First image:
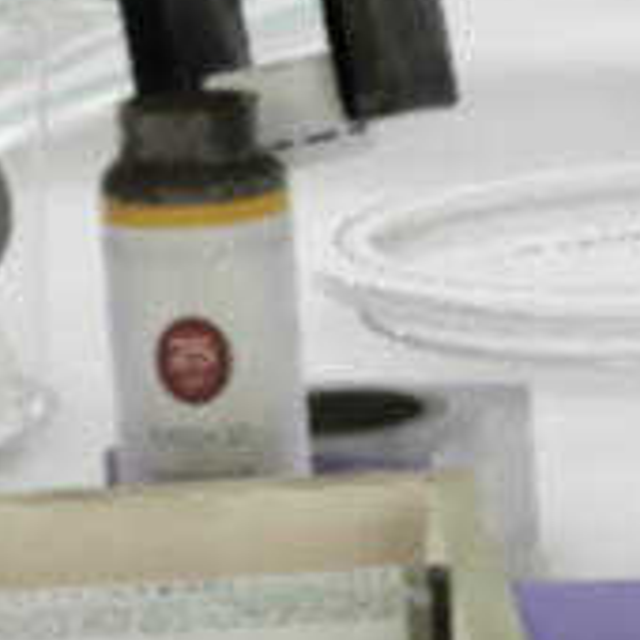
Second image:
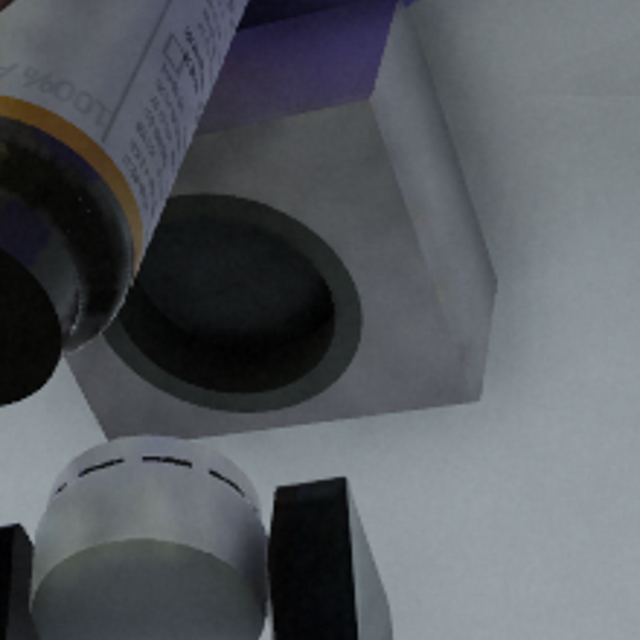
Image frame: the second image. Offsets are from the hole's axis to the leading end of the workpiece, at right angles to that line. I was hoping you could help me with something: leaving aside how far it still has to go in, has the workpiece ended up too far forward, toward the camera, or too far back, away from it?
forward
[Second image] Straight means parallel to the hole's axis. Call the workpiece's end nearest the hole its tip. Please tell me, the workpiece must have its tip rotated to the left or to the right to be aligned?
To the right.
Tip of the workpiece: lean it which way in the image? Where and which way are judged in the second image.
Right
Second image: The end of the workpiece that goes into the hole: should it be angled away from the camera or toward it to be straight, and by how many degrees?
Toward the camera, 3°
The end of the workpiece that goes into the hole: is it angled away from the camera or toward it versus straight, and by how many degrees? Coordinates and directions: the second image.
Away from the camera, 3°
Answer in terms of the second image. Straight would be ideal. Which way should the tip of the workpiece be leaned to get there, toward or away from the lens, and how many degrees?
Toward the lens, 3°
